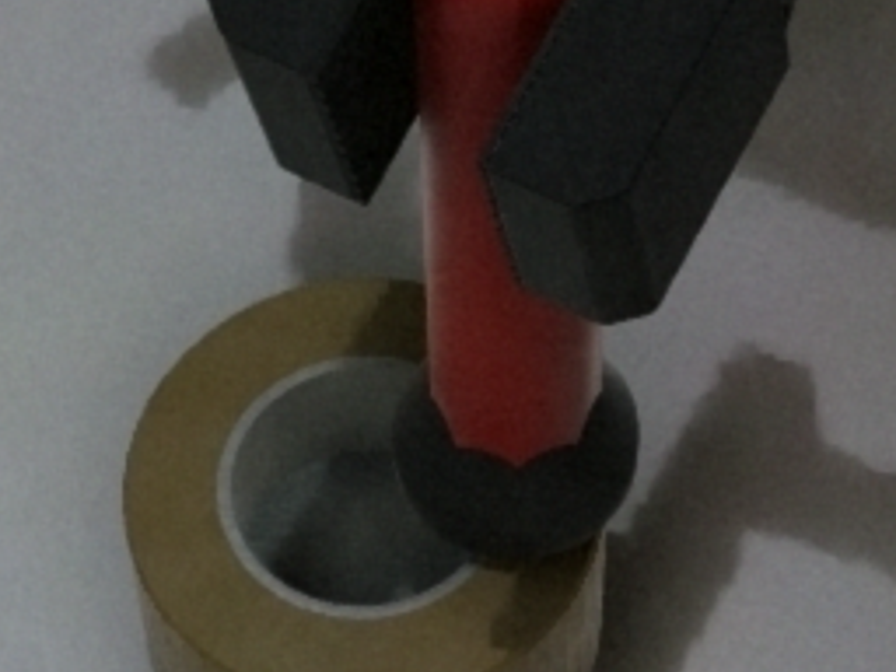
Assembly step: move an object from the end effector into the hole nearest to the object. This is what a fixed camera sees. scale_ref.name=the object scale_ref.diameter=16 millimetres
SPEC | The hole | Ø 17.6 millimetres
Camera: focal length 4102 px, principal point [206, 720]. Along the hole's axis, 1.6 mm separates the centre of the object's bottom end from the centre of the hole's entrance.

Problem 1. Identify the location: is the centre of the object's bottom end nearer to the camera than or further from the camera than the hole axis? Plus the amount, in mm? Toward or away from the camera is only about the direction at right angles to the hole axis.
1.2 mm further

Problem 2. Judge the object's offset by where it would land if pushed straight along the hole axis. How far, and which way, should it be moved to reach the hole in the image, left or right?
10.1 mm left

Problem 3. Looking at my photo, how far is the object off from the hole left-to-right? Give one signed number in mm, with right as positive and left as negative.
+10.1 mm

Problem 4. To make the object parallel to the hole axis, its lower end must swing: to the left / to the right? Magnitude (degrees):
0°

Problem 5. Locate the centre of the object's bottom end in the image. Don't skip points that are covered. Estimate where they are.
[515, 452]

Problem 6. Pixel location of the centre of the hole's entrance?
[363, 485]

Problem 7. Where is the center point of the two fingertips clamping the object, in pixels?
[428, 164]

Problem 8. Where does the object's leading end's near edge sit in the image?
[520, 561]

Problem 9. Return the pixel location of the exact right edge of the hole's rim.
[497, 480]

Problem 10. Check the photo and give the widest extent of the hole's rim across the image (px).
268

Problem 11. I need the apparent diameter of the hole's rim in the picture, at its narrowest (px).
238

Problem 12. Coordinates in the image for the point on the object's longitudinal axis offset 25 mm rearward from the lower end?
[515, 255]

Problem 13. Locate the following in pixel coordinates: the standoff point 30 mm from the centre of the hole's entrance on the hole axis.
[346, 256]

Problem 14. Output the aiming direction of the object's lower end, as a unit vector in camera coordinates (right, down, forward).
[0.07, 0.41, 0.91]

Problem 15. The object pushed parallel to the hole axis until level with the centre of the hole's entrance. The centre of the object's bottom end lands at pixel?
[515, 463]
